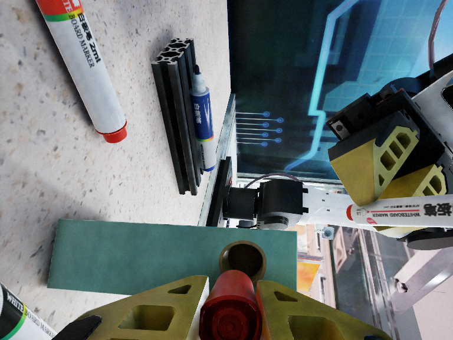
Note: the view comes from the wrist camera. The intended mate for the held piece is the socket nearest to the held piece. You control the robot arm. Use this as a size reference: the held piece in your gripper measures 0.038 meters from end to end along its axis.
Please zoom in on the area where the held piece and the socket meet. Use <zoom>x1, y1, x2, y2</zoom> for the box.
<zoom>170, 200, 310, 340</zoom>
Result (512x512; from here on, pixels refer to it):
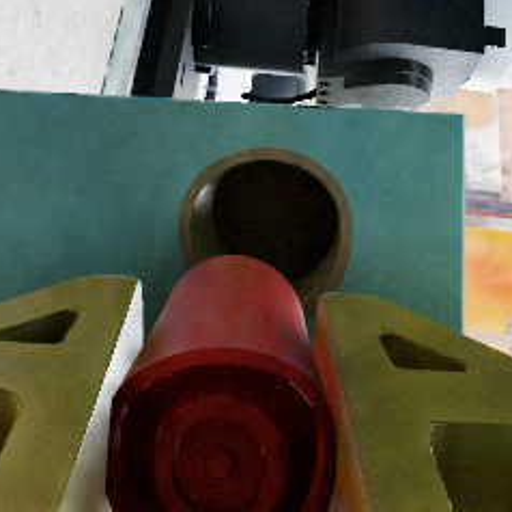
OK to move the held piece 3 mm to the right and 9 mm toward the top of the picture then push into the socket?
No. Swing the held piece's back end 4 degrees to the left and 3 degrees toward the top of the picture, pivoting on its leading end. Then make that move, and push it straight in.
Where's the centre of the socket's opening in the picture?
x=265, y=235
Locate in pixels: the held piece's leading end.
x=233, y=328
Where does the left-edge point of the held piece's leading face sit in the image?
x=162, y=327
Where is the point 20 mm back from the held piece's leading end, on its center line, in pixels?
x=227, y=389
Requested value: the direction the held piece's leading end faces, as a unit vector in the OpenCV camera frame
[0.05, 0.15, 0.99]
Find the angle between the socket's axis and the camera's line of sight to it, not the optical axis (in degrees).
8
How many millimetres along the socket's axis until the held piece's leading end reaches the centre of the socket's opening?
Hard to tell from nearly end-on: probably 2 to 16 mm. A side view would settle it.
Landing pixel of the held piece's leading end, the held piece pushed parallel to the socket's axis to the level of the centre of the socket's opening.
x=237, y=318
